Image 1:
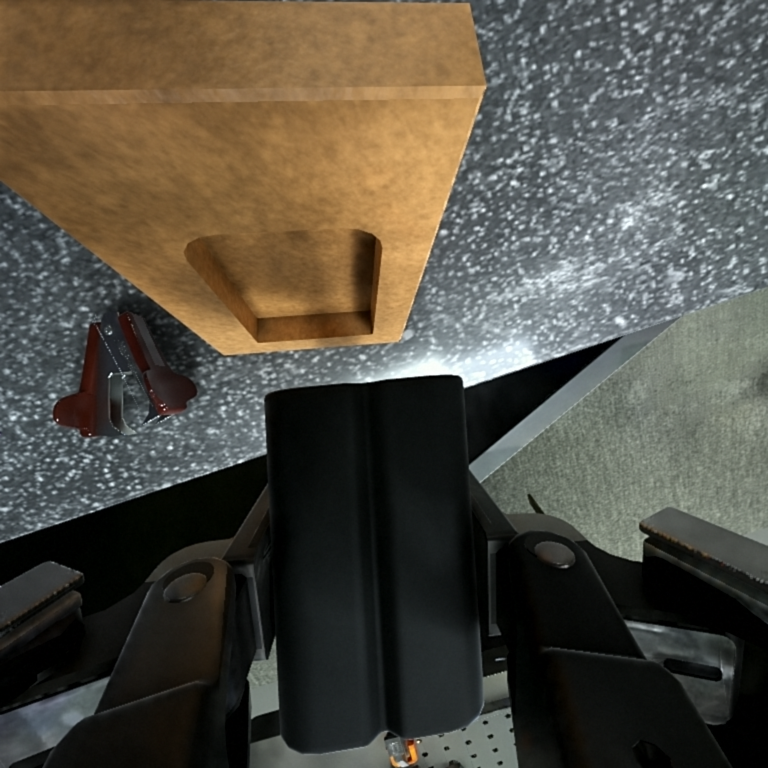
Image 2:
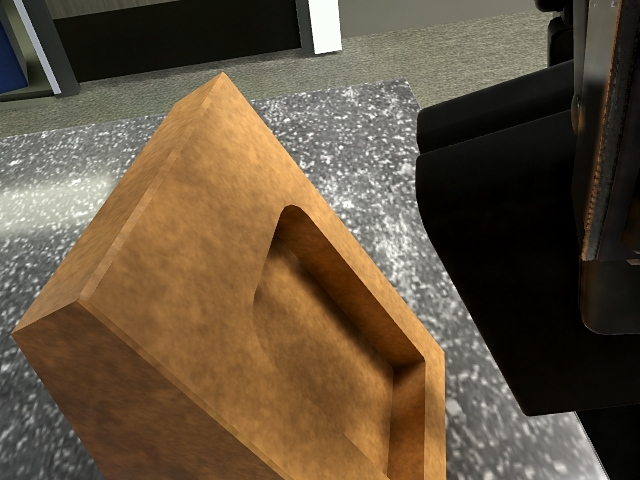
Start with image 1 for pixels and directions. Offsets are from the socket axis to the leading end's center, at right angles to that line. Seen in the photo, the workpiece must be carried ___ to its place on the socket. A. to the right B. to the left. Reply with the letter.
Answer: B
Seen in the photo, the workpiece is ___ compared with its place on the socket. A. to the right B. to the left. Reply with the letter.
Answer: A
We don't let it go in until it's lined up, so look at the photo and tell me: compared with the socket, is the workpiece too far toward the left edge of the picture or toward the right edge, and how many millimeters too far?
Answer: Toward the right edge, 15 mm
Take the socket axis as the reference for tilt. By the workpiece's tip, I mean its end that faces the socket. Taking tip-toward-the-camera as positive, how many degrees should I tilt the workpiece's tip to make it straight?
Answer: -6 degrees
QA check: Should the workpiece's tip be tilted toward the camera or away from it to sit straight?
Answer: The tip should be tilted 6° away from the camera.
